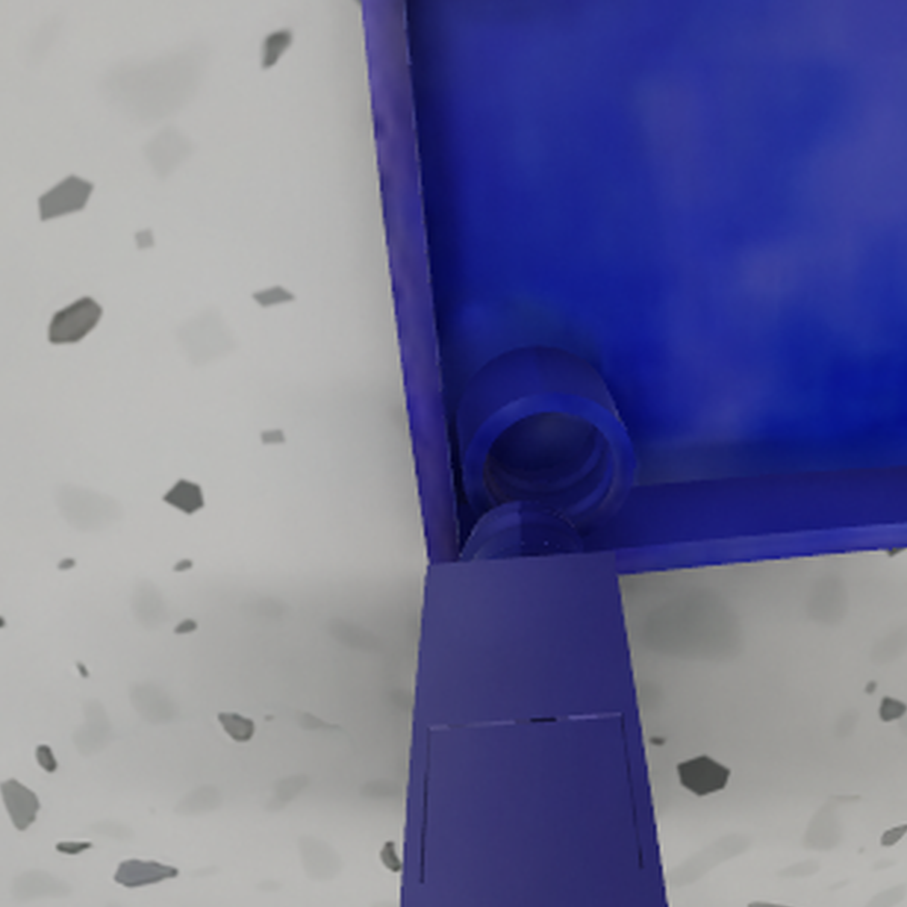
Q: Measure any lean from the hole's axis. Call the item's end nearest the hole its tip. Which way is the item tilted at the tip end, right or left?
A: Right
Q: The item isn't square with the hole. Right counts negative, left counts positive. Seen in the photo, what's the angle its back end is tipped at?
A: 5°
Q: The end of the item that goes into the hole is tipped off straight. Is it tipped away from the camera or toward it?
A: toward
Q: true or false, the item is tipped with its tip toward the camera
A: true
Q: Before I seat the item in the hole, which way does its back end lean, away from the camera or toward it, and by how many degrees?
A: Away from the camera, by 2 degrees.
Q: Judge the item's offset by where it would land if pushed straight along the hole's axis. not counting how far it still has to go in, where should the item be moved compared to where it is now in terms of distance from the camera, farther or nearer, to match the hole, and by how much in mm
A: nearer, 9.9 mm
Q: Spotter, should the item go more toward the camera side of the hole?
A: Yes
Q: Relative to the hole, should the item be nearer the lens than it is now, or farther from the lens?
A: Nearer
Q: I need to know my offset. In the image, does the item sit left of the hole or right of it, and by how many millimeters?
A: Left of it, 7.7 mm
